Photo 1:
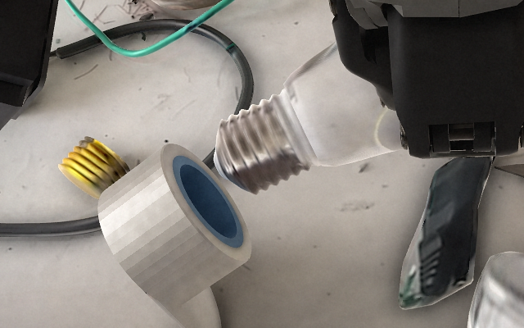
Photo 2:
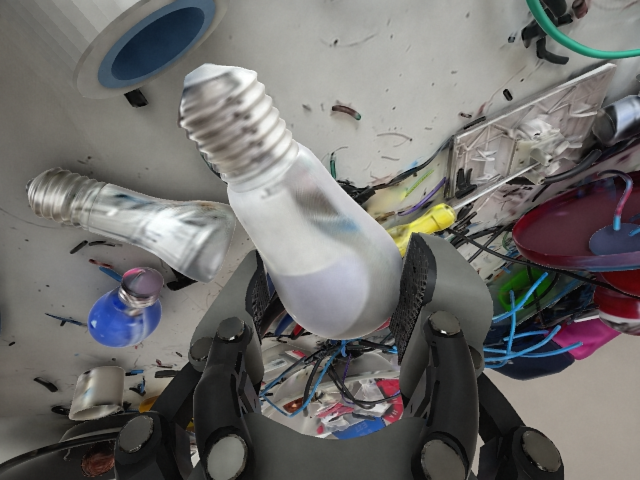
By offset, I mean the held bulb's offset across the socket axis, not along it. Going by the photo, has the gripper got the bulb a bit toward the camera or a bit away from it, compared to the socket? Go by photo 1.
A bit toward the camera, 1.2 mm.
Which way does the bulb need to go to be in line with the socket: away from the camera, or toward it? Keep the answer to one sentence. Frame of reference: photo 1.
It needs to go away from the camera.
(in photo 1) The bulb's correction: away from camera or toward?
Away from the camera.
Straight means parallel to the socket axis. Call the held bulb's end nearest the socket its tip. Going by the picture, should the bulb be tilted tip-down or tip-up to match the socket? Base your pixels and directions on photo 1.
tip-down
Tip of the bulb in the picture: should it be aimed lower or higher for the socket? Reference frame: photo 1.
lower
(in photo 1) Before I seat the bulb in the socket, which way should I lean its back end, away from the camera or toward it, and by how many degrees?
Toward the camera, by 6 degrees.
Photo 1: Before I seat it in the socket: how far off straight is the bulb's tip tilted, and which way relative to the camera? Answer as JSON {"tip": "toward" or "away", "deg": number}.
{"tip": "toward", "deg": 6}
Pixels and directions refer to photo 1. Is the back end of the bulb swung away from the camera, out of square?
Yes
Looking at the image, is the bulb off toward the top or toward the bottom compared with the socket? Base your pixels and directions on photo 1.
It's off toward the top of the image.
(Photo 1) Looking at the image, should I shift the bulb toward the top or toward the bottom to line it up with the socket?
Shift it toward the bottom of the image.
